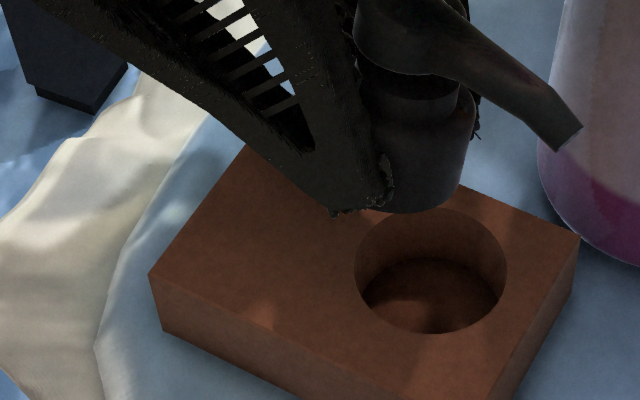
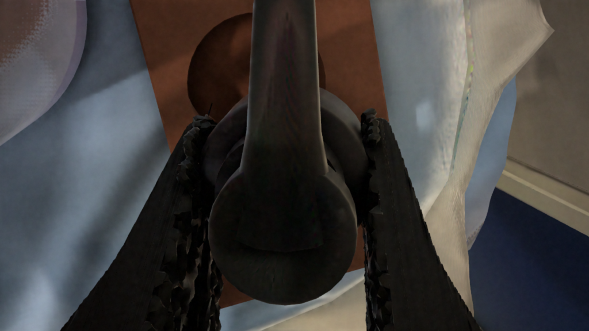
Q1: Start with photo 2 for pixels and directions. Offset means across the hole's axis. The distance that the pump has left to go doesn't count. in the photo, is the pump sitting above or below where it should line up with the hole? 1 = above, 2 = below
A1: 2
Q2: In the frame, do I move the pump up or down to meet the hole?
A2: up
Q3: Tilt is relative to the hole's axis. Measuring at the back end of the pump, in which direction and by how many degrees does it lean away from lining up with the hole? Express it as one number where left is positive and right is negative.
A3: +16°
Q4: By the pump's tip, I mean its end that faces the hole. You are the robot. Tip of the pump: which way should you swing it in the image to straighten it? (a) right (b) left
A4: b
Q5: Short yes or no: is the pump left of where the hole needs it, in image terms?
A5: No
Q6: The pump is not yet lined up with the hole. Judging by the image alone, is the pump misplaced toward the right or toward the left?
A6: Toward the right
